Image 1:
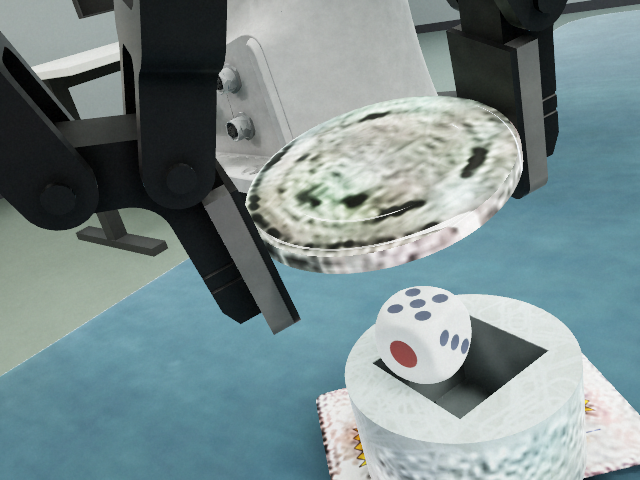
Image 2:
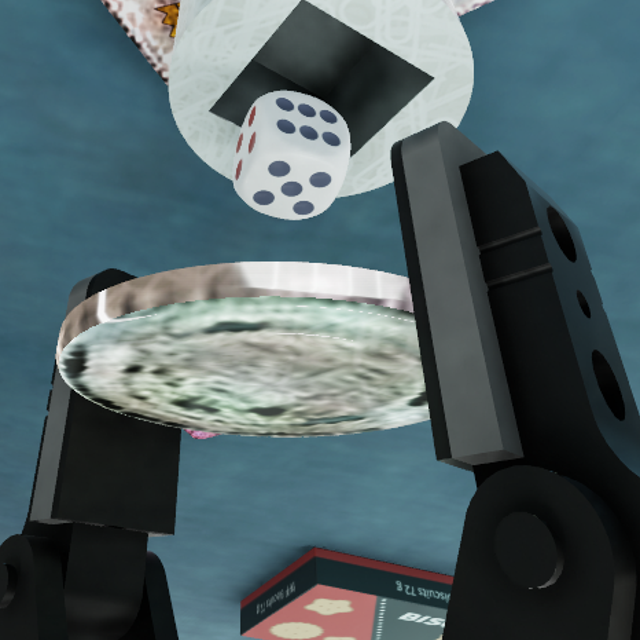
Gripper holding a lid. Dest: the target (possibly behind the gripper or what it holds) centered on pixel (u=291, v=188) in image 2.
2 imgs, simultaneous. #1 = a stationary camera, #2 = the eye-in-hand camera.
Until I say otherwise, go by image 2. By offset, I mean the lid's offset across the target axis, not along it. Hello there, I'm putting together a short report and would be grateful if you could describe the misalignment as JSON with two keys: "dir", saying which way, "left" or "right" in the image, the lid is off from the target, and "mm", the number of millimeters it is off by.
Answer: {"dir": "left", "mm": 3.5}
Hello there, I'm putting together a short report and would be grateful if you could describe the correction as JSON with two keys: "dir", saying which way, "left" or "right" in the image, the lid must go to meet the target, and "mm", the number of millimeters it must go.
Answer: {"dir": "right", "mm": 3.5}
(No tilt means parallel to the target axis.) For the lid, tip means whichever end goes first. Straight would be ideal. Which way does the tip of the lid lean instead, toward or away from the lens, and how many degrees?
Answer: Toward the lens, 12°
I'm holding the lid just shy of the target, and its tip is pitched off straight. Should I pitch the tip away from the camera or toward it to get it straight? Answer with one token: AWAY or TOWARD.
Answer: AWAY
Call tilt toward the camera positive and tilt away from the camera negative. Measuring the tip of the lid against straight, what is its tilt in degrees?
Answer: +12°
